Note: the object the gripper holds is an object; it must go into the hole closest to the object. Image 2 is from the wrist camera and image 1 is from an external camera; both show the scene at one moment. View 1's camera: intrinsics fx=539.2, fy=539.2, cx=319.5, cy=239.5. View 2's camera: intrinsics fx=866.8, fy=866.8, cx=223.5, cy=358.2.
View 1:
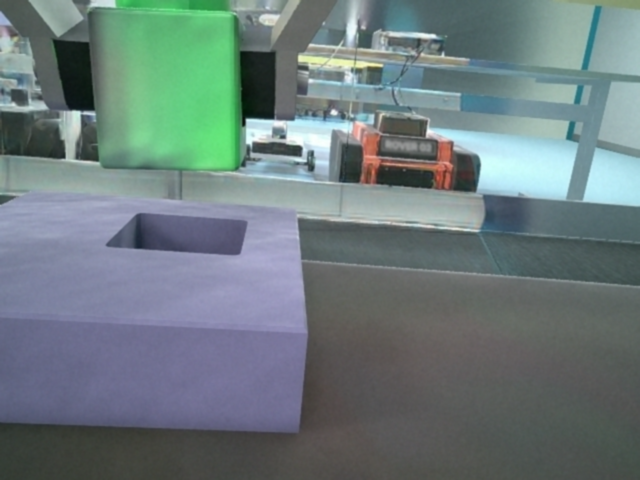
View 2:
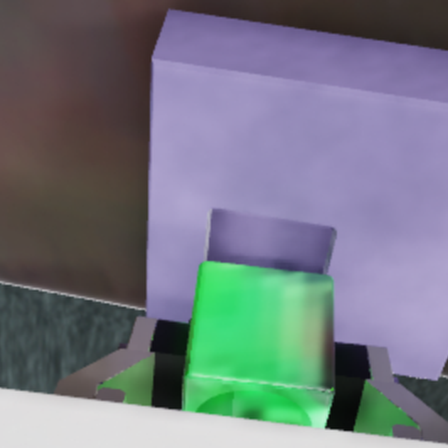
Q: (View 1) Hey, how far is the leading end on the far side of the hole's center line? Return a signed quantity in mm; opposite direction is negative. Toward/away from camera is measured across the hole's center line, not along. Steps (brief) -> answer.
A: View 1: leading end at (181, 161), hole at (184, 232)
View 2: leading end at (260, 310), hole at (265, 264)
Let g be the gap along the axis, d the offset away from view 1's camera, and s the offset to the right in view 1
s ≈ -1.1 mm
In view 1 it looks 18.2 mm out along the axis: 0.96 g + 0.29 d = 18.2
In view 2 it looks 11.4 mm out along the axis: 0.69 g + 0.71 d + 0.11 s = 11.4
Solving: g = 19.9 mm, d = -3.1 mm
Answer: -3.1

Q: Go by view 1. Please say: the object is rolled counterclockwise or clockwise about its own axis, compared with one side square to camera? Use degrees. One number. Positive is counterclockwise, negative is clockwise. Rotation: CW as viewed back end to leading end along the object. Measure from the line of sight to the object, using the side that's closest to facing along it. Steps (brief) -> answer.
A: Across its leading end, its midline runs from (117, 160) to (243, 162)
Square to the camera, that would run from (115, 161) to (243, 161)
So it's rolled about 10° clockwise
Answer: -10

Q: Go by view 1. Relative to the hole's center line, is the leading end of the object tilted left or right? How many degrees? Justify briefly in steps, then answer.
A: Leading end at (181, 161)
30 mm back along its center line: (175, 37)
If it were straight, that would be at (182, 38)
The difference has a component of 7.0 px left
At about 4.29 px/mm, that's 7.0 / 4.29 = 1.6 mm
Its back end leans asin(1.6 / 30) = 3° that way, so its leading end points right
Answer: right, 3°
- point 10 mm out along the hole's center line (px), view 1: (184, 196)
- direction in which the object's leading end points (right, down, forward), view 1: [-0.03, 0.96, 0.28]
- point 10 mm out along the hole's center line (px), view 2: (261, 291)
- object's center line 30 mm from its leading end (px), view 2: (253, 409)
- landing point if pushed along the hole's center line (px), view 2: (268, 255)
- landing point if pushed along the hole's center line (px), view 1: (180, 235)
